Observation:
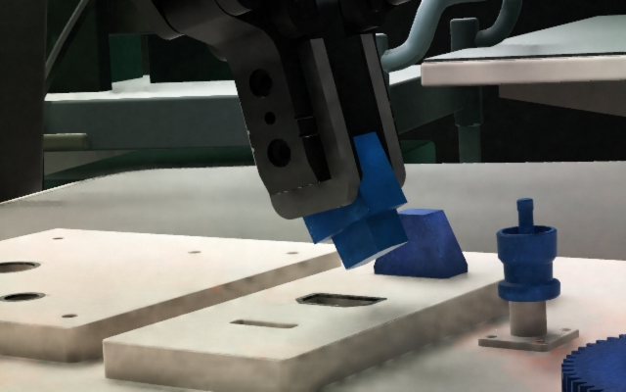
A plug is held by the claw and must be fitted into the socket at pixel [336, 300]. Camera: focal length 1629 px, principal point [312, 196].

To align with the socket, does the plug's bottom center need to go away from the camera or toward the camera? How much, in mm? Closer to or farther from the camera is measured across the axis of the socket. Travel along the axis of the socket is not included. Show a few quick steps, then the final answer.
Bottom at [374, 257], socket at [336, 300]
Gap along the axis ≈ 11.4 mm
Pushed straight in, it lands at [377, 306]
Its miss has a component of 7.9 px toward the camera
Scale that way ≈ 0.84 px/mm
Offset = 7.9 / 0.84 = 9.4 mm
So: Away, 9.4 mm

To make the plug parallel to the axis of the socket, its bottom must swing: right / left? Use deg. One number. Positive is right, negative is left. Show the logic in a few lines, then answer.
Bottom at [374, 257]
10 mm back along its center line: [357, 217]
If it were straight, that would be at [372, 214]
The difference has a component of 15.2 px left
At about 4.36 px/mm, that's 15.2 / 4.36 = 3.5 mm
Its back end leans asin(3.5 / 10) = 20° that way, so its bottom points right
So: -20

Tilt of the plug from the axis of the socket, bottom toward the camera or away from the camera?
Toward
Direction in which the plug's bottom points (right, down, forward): [0.39, 0.91, -0.13]
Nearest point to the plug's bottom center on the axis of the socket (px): [334, 252]
